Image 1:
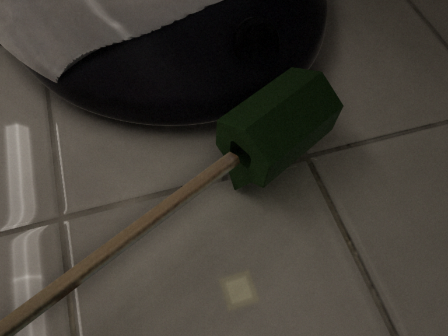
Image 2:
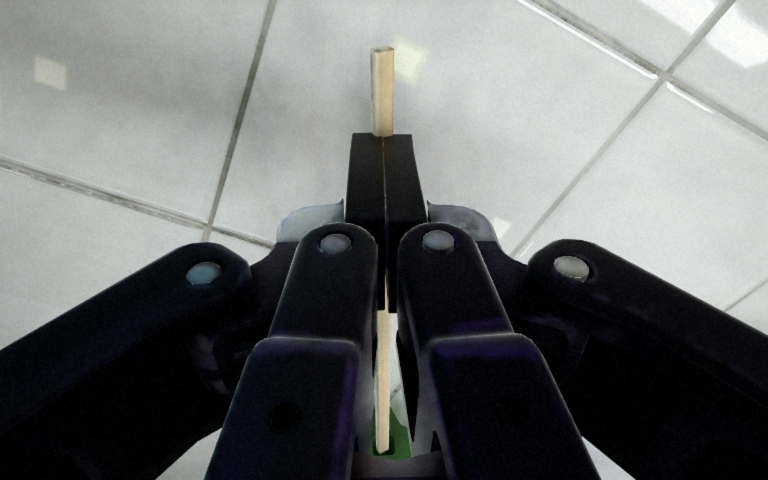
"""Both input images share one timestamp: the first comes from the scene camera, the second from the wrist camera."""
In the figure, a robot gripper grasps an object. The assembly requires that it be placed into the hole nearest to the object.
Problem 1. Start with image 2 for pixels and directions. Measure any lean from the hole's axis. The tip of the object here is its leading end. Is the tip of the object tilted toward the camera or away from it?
away

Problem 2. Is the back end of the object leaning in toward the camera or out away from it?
toward

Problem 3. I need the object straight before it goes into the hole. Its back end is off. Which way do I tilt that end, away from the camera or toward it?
Away from the camera.

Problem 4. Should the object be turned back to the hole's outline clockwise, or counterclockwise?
clockwise

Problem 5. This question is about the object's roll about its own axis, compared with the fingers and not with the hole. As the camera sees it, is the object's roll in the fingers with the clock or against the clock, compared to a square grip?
against the clock

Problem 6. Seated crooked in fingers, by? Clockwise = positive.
-26.5°

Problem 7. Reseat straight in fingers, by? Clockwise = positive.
+26.5°

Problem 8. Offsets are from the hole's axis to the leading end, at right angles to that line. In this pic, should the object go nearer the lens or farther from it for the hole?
Farther
